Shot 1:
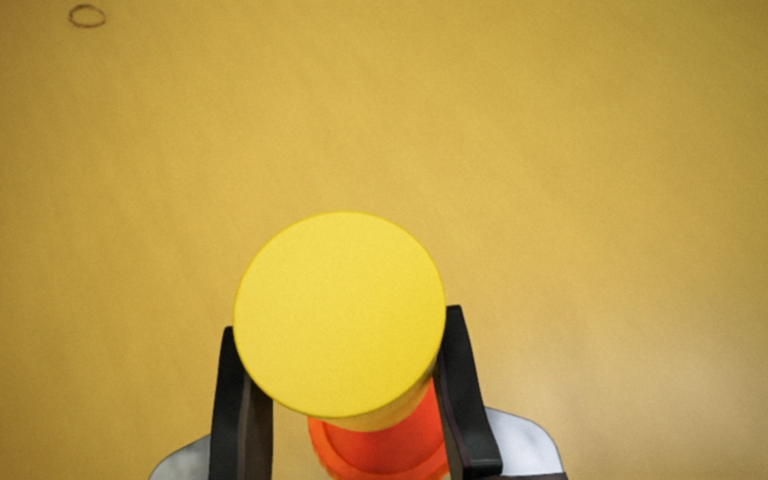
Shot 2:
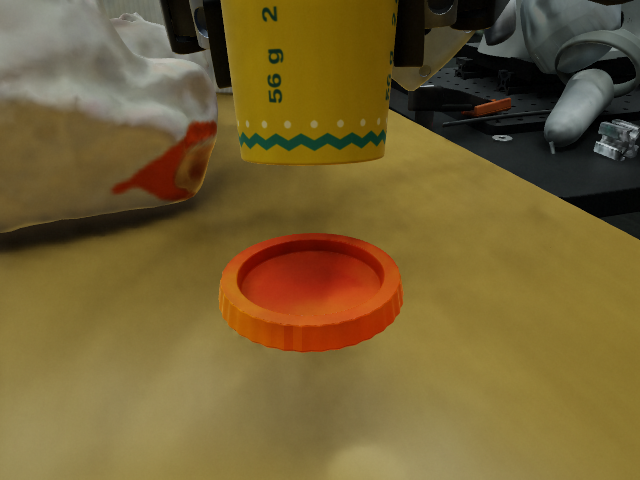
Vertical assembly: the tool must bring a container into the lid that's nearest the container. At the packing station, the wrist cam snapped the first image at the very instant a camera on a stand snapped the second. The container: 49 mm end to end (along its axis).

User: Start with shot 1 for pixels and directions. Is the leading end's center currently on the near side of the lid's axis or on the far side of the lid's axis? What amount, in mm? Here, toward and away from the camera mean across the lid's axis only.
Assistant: Near side, 0.5 mm

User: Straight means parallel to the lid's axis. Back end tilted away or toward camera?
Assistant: toward

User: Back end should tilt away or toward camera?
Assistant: away
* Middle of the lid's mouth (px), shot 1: (386, 406)
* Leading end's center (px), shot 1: (366, 363)
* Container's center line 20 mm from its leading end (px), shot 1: (356, 344)
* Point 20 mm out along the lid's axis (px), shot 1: (377, 379)
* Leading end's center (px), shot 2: (313, 157)
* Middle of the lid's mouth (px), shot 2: (310, 272)
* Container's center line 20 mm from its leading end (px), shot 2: (311, 70)
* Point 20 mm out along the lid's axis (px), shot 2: (308, 203)
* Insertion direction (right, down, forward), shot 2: [0.02, 0.89, 0.46]
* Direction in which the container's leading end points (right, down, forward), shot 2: [0.02, 0.97, 0.26]
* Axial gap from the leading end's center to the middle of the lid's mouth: 32.0 mm
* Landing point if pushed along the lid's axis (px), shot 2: (316, 270)
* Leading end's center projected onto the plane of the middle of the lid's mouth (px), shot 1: (381, 409)
